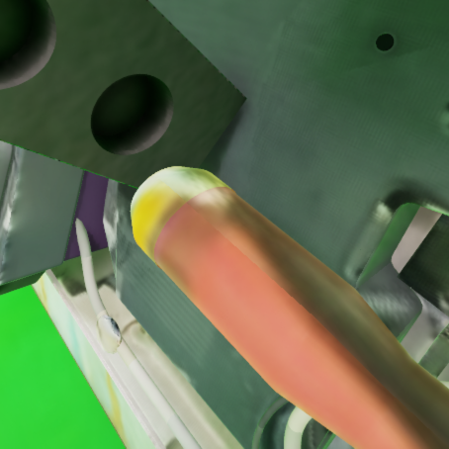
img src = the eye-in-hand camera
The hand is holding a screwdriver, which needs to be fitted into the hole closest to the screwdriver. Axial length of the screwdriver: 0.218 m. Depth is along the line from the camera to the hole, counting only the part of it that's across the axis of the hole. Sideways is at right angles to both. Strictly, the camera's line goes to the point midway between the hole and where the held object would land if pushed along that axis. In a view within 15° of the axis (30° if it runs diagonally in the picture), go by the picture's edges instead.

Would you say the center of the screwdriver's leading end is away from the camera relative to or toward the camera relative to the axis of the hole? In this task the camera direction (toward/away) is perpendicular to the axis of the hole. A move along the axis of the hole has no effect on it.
toward
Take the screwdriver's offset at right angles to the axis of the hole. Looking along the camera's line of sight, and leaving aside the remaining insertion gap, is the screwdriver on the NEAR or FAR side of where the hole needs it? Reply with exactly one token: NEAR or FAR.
NEAR
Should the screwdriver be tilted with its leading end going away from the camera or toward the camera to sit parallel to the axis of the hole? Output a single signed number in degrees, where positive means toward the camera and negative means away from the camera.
-2.1
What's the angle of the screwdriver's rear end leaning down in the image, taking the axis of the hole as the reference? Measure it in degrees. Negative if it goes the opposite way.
1.4
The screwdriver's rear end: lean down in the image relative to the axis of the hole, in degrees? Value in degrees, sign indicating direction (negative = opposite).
1.4
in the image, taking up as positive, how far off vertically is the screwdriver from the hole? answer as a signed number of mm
-13.2 mm
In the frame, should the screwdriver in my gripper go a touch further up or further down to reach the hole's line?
up
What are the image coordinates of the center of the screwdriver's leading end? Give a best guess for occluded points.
(162, 194)
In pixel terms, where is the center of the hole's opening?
(135, 116)
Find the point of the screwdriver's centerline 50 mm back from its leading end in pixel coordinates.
(292, 321)
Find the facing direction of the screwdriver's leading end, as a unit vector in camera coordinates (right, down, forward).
[-0.70, -0.50, 0.52]
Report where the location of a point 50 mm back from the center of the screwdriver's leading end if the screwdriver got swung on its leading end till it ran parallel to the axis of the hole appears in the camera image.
(294, 316)
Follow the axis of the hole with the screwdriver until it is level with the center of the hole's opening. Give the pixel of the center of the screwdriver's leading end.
(107, 144)
